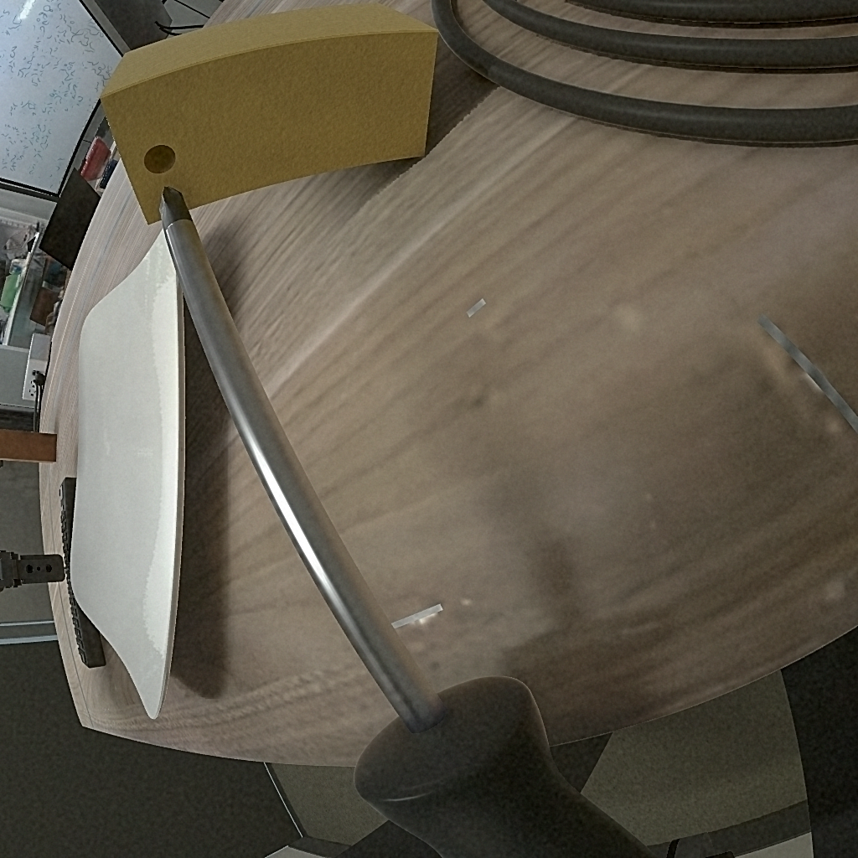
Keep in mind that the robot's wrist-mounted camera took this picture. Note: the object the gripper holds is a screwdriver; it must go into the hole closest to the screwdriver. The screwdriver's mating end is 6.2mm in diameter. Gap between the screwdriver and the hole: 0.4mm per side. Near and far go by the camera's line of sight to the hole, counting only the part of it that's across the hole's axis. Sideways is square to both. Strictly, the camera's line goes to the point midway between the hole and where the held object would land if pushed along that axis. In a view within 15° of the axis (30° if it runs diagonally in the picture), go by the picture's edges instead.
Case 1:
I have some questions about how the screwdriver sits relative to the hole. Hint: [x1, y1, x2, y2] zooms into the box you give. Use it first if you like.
[60, 130, 240, 310]
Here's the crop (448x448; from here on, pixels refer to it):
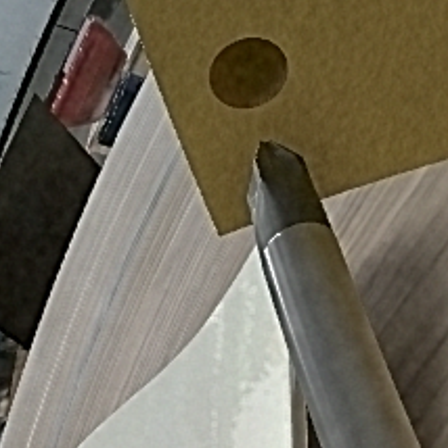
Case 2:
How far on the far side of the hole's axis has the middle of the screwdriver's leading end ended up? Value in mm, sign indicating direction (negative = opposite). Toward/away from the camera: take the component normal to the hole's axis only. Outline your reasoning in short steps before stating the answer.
Leading end at (264, 145), hole at (248, 73)
Gap along the axis ≈ 5.1 mm
Pushed straight in, it lands at (265, 118)
Its miss has a component of 45.8 px further from the camera
Scale that way ≈ 9.99 px/mm
Offset = 45.8 / 9.99 = 4.6 mm
Answer: 4.6
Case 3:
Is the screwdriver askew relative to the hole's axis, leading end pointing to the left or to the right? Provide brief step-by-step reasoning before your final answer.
Leading end at (264, 145)
20 mm back along its center line: (314, 293)
If it were straight, that would be at (262, 277)
The difference has a component of 53.1 px to the right
At about 13.29 px/mm, that's 53.1 / 13.29 = 4.0 mm
Its tail end leans asin(4.0 / 20) = 12° that way, so its leading end points to the left
Answer: Left
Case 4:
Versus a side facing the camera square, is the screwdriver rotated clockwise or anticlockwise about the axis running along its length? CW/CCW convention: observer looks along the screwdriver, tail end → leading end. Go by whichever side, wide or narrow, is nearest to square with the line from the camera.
Clockwise
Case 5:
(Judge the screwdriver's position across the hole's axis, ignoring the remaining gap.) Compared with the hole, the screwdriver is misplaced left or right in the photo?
Right
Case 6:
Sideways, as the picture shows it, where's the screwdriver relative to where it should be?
Too far right
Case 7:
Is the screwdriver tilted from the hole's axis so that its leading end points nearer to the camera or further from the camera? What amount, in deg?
7° nearer
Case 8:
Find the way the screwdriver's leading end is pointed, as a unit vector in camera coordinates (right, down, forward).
[-0.51, -0.84, 0.17]
